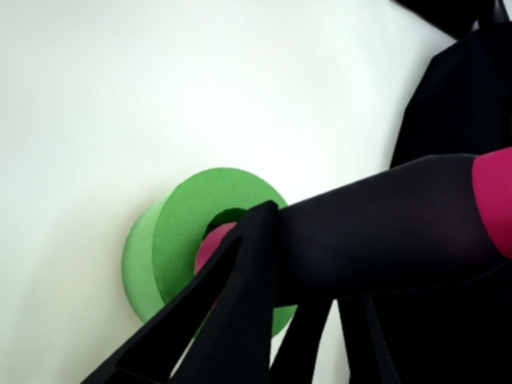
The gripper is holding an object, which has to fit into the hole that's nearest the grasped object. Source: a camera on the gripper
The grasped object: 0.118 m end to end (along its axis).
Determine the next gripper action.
Shift the object 7.1 mm up in the image and 7.9 mm farther from the camera. Then slide it straight in.
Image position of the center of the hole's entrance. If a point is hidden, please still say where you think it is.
(241, 251)
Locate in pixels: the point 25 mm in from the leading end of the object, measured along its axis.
(268, 263)
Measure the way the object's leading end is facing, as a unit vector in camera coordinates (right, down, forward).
[-0.58, 0.27, 0.77]
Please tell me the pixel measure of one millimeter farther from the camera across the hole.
1.8
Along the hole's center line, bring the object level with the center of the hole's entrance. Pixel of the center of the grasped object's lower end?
(230, 270)
